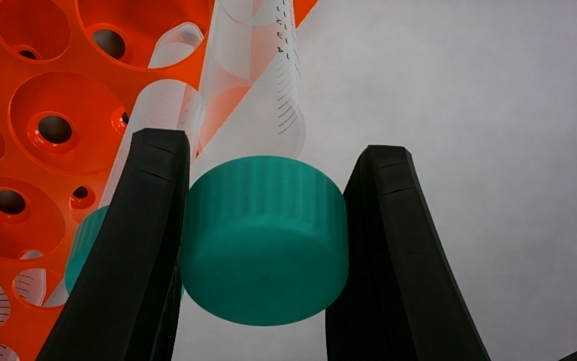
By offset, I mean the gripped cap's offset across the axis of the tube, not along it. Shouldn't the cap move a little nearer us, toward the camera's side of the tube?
Yes
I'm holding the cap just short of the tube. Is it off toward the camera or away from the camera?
It's off away from the camera.
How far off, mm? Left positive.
-2 mm
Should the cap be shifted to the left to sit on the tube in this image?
Yes
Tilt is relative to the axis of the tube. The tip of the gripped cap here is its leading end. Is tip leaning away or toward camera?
toward
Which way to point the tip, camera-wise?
Away from the camera.
